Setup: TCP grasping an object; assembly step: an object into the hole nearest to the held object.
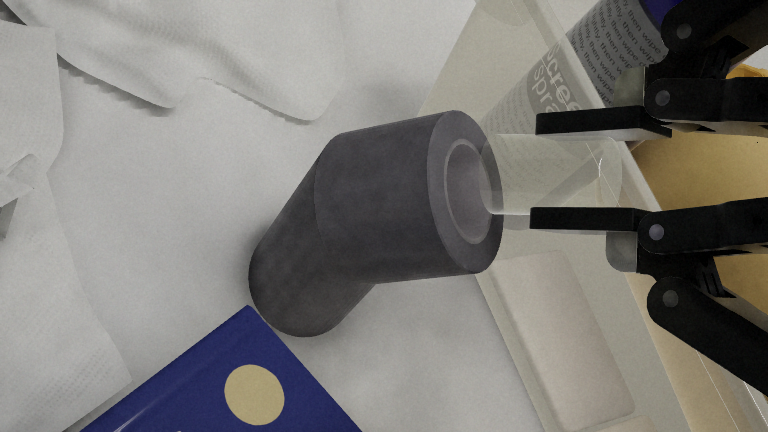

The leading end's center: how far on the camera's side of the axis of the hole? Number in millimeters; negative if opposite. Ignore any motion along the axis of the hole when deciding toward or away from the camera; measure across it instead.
-14.6
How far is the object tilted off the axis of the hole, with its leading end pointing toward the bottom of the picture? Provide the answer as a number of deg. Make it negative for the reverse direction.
-9
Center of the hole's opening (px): (469, 191)
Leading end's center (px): (495, 174)
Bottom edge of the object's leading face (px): (495, 214)
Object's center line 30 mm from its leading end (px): (583, 174)
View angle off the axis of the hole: 64°
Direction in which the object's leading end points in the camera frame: [-0.86, -0.03, 0.51]
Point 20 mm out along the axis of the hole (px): (527, 182)
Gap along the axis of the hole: 3.4 mm
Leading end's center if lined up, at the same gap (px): (478, 189)
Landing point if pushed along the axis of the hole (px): (486, 175)
